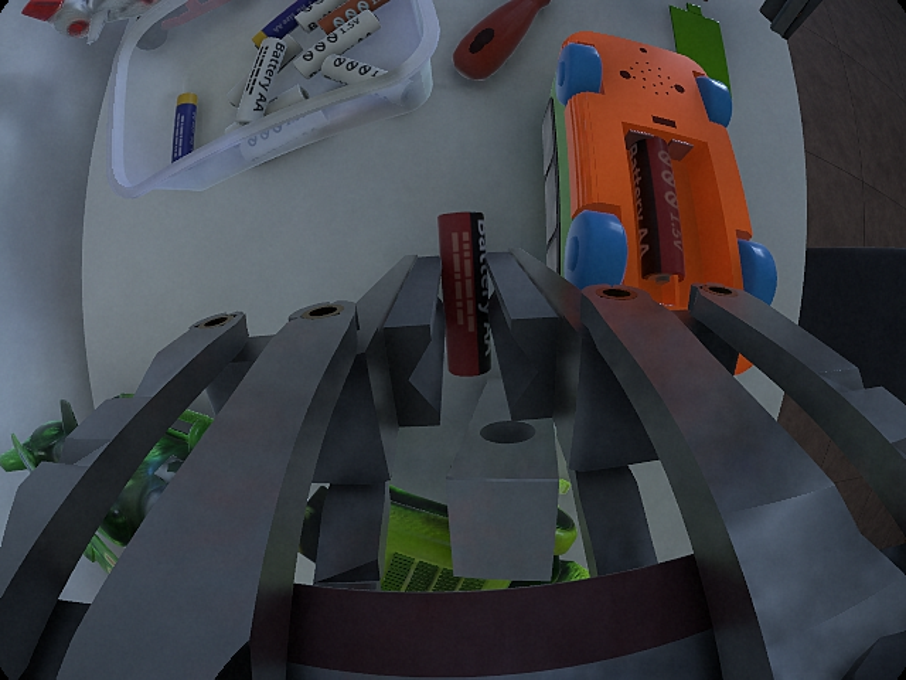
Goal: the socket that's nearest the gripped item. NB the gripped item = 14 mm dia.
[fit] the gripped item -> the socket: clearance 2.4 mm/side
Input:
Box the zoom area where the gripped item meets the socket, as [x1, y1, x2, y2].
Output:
[310, 160, 670, 520]
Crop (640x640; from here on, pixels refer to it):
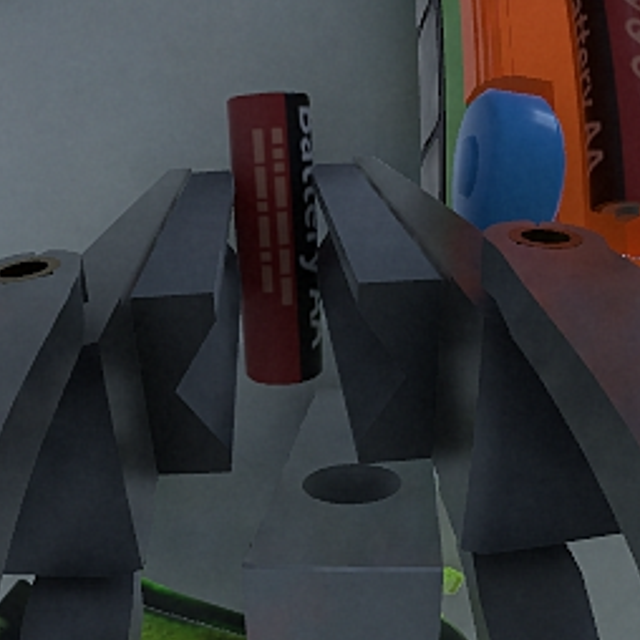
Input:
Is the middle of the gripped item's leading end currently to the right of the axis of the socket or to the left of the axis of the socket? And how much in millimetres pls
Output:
Left, 11.7 mm
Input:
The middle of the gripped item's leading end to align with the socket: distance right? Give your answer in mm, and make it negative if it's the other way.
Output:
+11.7
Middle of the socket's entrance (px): (352,482)
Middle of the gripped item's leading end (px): (284,379)
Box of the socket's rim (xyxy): [302, 463, 401, 504]
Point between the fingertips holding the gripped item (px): (275,222)
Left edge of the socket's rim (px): (302,484)
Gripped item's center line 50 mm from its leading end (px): (267,95)
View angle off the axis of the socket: 65.9°
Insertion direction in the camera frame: [0.06, 0.98, 0.18]
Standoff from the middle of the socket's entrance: 20.9 mm
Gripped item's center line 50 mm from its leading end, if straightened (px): (268,97)
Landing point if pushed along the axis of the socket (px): (290,485)
